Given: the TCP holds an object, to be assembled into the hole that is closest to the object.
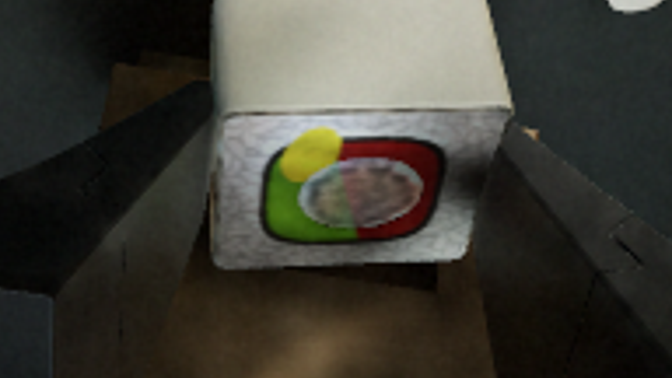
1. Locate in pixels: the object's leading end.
(331, 203)

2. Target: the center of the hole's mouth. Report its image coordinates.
(343, 204)

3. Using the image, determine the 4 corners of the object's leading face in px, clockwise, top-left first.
(209, 148), (439, 142), (462, 262), (213, 271)

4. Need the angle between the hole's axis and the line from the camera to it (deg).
22

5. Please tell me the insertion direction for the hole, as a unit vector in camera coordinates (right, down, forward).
[-0.11, 0.51, 0.86]

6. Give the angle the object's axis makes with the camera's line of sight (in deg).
34

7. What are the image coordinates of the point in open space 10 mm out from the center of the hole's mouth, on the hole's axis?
(352, 180)

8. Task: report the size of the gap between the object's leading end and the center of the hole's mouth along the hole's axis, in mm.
4.9

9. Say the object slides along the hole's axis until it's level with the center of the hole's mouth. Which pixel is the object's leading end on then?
(327, 215)

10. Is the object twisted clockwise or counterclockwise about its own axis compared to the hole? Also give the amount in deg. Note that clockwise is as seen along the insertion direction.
11 degrees counterclockwise

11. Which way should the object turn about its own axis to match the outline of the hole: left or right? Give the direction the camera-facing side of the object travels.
left

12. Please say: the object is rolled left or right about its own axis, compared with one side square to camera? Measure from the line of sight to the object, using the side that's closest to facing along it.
right

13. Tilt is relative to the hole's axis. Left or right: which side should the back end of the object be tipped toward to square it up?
Right

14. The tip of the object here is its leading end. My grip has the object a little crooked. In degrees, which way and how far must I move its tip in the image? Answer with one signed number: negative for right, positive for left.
6°

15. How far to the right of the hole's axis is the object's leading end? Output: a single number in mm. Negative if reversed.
-1.7

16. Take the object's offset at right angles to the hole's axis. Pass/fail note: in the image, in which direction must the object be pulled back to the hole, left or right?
Right

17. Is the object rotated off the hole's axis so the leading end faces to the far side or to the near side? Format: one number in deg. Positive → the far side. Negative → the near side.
-12

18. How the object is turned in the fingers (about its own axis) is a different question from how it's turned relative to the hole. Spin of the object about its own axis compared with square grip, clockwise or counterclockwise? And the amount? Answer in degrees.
10 degrees counterclockwise

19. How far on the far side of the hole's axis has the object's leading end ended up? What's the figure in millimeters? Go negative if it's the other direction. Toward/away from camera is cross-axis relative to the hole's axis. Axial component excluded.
-2.6
